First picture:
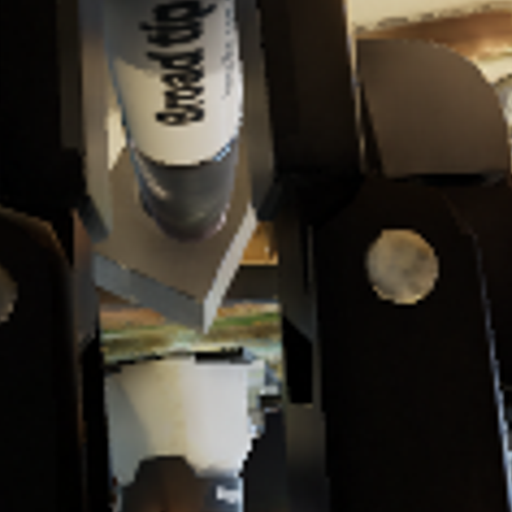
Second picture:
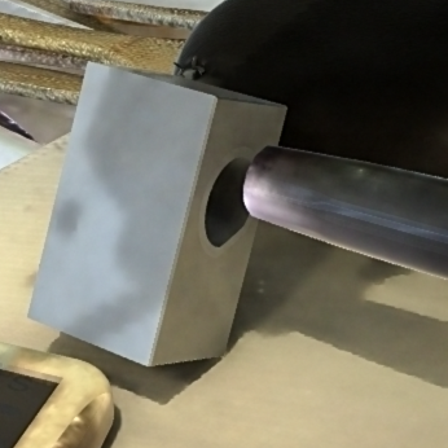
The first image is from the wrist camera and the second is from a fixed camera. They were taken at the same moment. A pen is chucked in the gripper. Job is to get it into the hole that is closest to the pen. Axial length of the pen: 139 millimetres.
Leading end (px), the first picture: [189, 208]
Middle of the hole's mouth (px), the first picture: [178, 182]
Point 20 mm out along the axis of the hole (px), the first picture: [175, 147]
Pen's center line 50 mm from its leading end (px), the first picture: [181, 115]
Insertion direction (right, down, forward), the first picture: [0.00, 0.42, 0.91]
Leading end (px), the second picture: [261, 180]
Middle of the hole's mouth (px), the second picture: [230, 202]
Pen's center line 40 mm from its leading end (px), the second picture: [438, 226]
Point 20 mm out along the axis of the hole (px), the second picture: [311, 228]
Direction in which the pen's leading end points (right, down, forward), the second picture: [-0.78, -0.22, 0.59]
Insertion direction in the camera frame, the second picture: [-0.78, -0.26, 0.57]
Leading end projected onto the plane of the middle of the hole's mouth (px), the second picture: [224, 169]
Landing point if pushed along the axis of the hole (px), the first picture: [190, 221]
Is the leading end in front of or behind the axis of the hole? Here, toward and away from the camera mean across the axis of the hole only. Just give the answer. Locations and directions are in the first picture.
In front
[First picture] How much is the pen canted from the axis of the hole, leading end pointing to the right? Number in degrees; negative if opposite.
1
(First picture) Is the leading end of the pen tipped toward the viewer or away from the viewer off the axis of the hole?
Away
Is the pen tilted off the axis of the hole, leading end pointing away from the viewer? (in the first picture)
Yes
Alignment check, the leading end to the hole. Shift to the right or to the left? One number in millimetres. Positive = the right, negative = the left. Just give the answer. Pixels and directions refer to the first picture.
-2
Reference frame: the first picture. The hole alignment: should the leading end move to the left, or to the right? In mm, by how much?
Left, 2 mm
